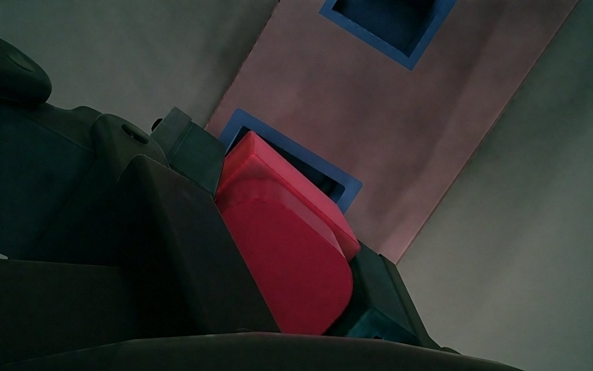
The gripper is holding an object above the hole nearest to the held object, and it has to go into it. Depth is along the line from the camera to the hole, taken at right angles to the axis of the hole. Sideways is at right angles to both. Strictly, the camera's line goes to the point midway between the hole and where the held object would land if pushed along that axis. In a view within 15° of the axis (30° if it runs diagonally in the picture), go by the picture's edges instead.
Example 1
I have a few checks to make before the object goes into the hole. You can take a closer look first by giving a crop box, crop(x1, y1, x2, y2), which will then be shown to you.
crop(80, 40, 380, 340)
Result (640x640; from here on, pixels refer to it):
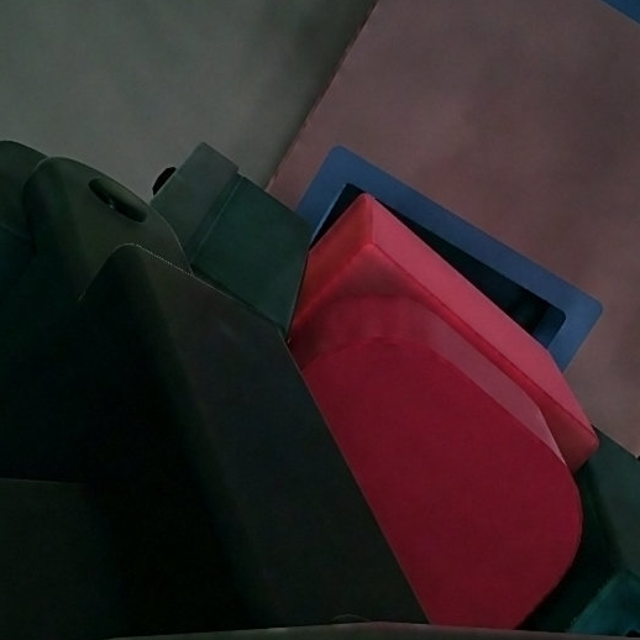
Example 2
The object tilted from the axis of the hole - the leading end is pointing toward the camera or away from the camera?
away
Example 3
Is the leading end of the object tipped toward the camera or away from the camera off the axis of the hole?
away
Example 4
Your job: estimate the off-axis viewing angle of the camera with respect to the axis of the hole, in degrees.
17.6 degrees
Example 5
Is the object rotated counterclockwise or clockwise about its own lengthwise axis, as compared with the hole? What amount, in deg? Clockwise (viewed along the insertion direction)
clockwise, 11.0 degrees
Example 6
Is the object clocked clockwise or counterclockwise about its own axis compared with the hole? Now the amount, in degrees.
clockwise, 11.0 degrees
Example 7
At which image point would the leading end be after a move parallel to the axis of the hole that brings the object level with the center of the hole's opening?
(378, 358)
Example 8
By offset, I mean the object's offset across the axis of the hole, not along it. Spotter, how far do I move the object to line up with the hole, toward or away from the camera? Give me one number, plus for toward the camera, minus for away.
+0.7 mm
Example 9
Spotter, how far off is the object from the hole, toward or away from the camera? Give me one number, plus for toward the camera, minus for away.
-0.7 mm
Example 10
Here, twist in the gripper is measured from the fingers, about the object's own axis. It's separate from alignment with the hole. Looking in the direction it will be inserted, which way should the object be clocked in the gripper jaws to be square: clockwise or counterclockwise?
Counterclockwise
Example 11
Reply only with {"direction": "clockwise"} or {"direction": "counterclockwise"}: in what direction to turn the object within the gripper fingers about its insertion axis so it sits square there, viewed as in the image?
{"direction": "counterclockwise"}
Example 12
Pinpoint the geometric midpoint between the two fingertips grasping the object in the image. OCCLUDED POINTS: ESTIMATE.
(392, 379)
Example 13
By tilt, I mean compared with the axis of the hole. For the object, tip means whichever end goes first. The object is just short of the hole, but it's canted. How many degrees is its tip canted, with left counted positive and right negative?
+5.9°
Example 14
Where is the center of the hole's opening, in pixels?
(390, 356)
